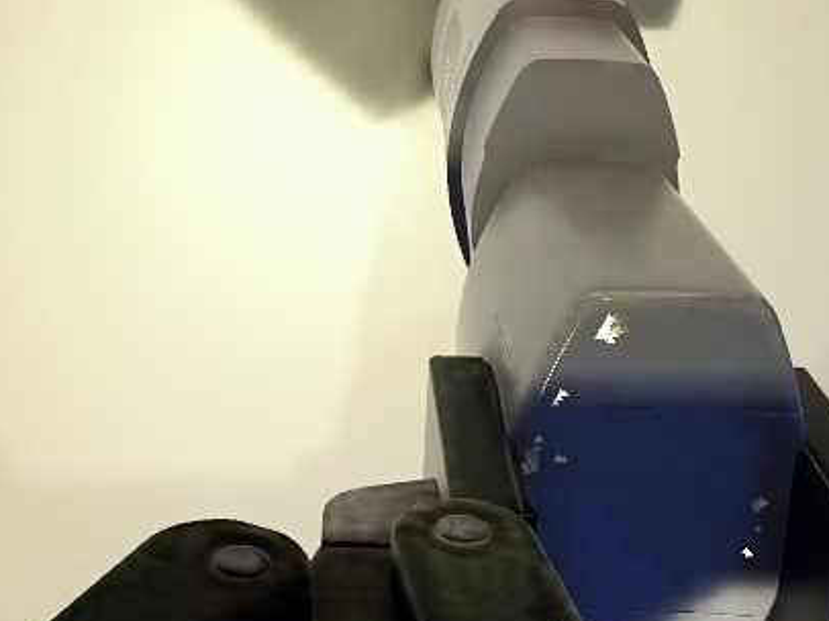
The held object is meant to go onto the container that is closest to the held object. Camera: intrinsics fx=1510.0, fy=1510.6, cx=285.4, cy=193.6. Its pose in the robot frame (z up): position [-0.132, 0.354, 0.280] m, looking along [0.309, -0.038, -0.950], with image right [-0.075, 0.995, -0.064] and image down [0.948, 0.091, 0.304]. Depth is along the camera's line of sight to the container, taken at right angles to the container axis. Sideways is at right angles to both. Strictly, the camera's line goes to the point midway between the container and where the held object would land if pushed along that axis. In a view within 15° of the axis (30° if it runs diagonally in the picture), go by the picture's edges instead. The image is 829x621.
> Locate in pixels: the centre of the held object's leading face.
(573, 333)

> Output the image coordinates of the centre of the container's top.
(574, 218)

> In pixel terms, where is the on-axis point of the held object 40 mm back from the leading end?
(641, 491)

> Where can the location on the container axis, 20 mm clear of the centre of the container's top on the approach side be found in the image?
(595, 276)

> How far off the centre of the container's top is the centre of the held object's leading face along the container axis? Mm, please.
2 mm

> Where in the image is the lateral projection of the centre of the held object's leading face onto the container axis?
(576, 223)

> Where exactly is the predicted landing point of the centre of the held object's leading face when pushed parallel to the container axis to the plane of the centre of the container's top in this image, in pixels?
(571, 327)

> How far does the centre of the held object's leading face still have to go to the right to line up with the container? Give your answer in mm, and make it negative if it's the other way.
5

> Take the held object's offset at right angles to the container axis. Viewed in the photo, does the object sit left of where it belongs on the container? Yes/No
Yes

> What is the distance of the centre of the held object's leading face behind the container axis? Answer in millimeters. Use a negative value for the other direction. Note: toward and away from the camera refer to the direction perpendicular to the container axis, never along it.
14

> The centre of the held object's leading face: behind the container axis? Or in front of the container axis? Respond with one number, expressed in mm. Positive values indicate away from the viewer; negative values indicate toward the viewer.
14

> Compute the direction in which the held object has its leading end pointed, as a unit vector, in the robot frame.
[0.00, -0.05, -1.00]

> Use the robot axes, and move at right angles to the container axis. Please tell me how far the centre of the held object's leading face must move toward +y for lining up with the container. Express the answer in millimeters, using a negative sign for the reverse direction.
-2

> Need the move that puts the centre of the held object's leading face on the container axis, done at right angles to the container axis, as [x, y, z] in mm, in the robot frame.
[-14.5, -1.6, 0.0]

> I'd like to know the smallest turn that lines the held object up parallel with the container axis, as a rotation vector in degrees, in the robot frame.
[3, 0, 0]

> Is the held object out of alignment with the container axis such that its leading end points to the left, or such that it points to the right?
Left

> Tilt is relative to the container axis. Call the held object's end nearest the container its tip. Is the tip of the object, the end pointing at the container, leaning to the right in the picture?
No

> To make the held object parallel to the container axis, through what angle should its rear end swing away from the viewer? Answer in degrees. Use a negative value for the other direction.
-1
